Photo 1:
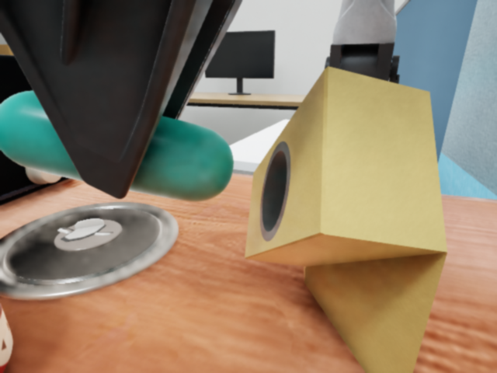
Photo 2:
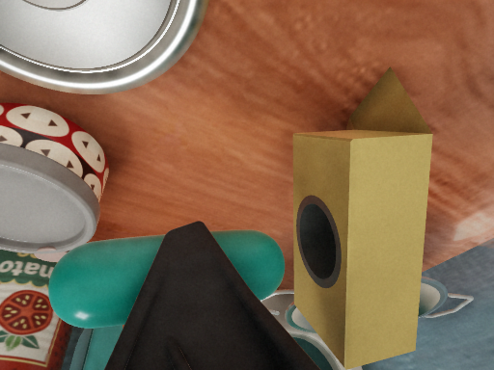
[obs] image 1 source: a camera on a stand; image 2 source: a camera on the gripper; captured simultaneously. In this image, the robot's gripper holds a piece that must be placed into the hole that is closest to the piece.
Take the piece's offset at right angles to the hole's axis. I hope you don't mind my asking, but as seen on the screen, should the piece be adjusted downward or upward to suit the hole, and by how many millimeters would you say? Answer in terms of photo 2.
Upward, 5.2 mm
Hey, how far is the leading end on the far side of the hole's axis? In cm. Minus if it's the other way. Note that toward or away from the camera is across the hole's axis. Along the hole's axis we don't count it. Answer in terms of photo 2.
-0.04
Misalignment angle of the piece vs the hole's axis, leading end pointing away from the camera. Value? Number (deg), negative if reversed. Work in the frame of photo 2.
6
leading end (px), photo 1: (232, 172)
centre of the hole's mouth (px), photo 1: (273, 191)
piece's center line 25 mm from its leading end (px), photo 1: (156, 155)
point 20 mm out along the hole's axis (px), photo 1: (216, 181)
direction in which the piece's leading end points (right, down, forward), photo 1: [0.98, 0.21, 0.07]
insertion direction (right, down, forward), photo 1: [0.97, 0.16, 0.17]
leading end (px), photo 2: (280, 261)
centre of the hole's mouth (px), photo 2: (315, 240)
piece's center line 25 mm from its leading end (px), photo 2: (213, 269)
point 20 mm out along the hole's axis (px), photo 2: (266, 248)
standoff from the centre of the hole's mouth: 1.55 cm
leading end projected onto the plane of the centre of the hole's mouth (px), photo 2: (319, 254)
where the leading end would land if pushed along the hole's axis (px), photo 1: (277, 180)
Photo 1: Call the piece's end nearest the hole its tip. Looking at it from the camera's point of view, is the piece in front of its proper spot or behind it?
front
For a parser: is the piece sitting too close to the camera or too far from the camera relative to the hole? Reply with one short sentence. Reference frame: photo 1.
It is too close to the camera.
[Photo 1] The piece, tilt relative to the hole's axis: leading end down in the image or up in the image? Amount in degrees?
2° down
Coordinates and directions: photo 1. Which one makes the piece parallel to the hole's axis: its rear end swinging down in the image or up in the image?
down
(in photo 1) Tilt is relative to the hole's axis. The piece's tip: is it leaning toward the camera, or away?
toward
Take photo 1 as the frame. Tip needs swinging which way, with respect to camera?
Away from the camera.
